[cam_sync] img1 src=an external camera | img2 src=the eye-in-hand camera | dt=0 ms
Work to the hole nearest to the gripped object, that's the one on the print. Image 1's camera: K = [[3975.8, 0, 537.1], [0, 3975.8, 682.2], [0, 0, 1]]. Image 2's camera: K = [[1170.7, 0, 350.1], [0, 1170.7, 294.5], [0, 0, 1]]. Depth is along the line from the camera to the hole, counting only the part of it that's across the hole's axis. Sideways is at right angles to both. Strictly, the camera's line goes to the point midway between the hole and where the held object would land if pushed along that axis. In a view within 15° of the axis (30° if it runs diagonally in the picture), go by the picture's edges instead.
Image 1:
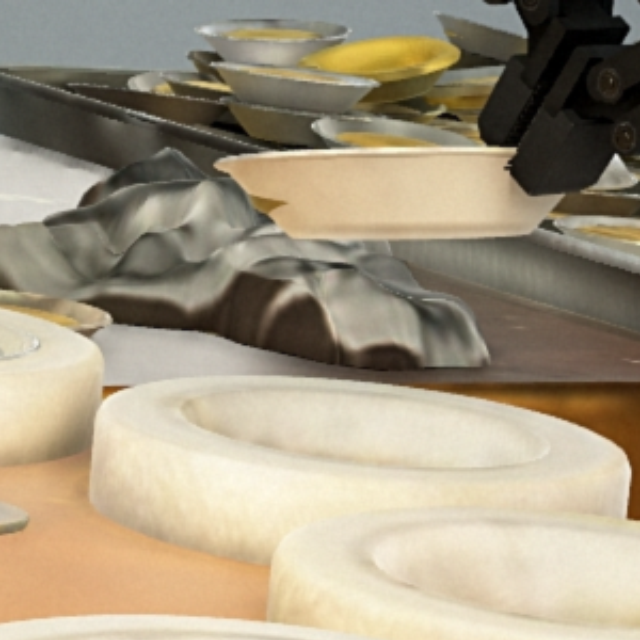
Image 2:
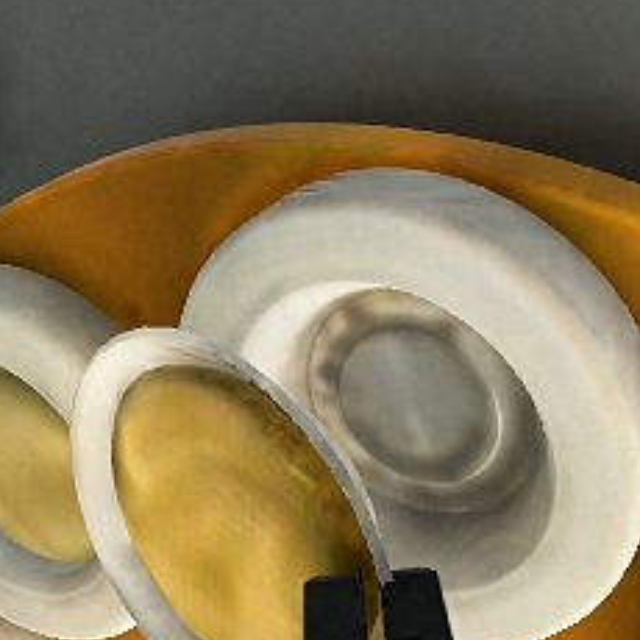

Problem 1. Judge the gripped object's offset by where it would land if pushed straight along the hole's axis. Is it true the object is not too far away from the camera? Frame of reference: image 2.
Yes
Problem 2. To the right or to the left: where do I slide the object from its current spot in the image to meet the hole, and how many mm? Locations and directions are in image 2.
To the right, 7.5 mm
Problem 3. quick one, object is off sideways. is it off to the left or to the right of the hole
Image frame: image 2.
to the left
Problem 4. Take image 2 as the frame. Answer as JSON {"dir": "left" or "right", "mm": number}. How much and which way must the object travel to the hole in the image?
{"dir": "right", "mm": 7.5}
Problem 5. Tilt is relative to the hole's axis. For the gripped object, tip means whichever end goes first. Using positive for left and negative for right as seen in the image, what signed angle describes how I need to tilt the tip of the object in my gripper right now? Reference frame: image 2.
10°
